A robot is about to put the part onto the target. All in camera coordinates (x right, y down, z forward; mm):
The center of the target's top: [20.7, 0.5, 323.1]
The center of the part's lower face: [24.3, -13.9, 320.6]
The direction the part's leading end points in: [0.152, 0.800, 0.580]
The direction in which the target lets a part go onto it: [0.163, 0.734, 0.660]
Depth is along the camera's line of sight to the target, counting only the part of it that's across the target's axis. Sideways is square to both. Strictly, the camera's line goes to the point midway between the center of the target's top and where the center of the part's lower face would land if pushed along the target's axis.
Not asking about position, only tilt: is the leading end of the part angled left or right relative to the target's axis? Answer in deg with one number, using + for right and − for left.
-0.9
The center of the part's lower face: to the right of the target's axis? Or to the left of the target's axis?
Right
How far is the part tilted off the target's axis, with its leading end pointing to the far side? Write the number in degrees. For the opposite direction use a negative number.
-5.9
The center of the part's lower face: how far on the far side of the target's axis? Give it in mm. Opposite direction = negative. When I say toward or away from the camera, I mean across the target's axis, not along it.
7.5
